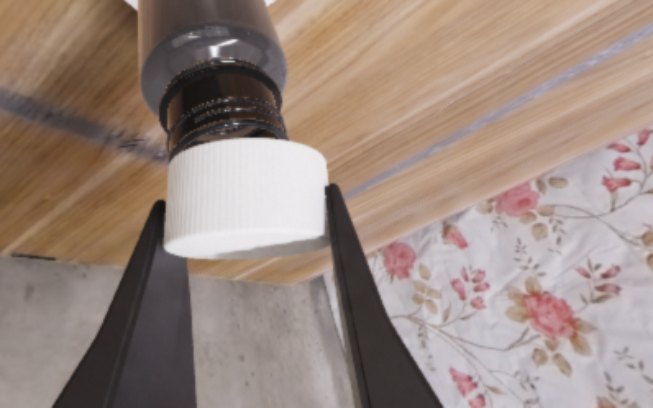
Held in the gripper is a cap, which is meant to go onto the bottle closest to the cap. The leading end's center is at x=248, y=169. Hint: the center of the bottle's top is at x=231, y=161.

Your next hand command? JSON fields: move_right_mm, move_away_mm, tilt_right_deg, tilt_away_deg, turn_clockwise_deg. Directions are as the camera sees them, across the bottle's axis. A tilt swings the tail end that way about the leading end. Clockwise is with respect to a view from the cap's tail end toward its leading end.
{"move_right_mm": -3.7, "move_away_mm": 8.5, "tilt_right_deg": 10, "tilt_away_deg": -11, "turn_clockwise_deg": 0}
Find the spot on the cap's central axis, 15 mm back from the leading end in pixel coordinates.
x=249, y=232
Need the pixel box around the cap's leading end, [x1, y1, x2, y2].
[168, 137, 325, 191]
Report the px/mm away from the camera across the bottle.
2.0
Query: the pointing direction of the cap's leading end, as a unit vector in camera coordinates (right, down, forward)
[-0.05, -0.90, 0.44]
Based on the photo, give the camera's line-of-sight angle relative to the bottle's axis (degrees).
58 degrees
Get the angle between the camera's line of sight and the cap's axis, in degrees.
70 degrees
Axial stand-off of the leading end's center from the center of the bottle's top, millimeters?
8.5 mm
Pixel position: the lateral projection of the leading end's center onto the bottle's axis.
x=237, y=189
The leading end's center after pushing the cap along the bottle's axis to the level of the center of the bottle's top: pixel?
x=242, y=141
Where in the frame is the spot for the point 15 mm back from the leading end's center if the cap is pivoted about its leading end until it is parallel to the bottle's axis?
x=261, y=227
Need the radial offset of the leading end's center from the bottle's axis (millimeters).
9.3 mm
